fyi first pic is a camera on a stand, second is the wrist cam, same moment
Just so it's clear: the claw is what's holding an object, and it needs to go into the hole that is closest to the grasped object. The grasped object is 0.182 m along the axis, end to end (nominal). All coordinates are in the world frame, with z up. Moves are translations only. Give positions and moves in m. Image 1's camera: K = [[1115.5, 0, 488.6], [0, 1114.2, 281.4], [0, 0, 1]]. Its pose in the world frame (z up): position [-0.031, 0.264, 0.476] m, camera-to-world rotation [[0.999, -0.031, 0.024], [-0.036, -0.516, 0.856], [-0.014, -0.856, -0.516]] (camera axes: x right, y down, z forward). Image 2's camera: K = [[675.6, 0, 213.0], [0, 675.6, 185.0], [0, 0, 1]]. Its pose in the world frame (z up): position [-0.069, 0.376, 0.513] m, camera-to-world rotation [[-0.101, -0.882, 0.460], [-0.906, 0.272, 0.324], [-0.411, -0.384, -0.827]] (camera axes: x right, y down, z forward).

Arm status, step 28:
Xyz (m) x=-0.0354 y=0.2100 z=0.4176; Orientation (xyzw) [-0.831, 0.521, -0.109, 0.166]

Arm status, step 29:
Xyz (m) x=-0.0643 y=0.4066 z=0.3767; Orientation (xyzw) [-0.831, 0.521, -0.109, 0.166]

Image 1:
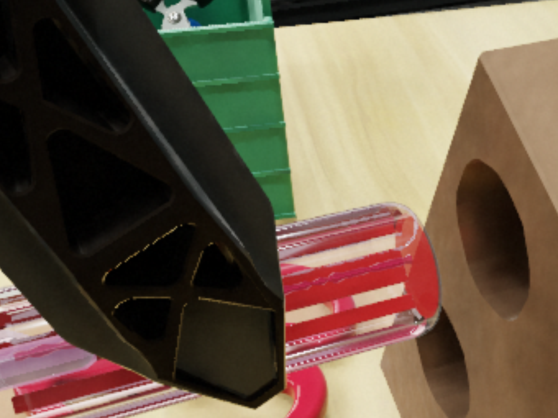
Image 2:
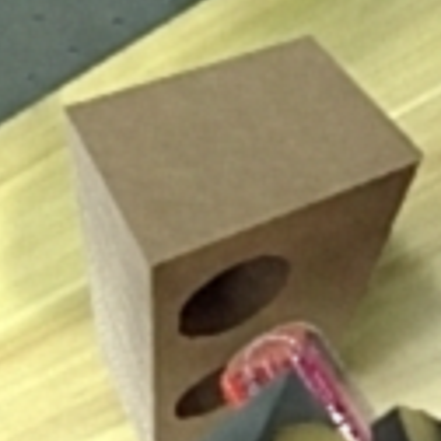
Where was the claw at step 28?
x=-0.0354 y=0.2100 z=0.4176
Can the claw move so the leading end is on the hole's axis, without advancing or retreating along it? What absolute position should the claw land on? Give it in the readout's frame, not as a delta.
x=-0.0640 y=0.4059 z=0.3783
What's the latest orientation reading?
[-0.831, 0.521, -0.109, 0.166]
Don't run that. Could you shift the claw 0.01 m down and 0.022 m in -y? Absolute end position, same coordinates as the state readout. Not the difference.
x=-0.0643 y=0.3846 z=0.3667
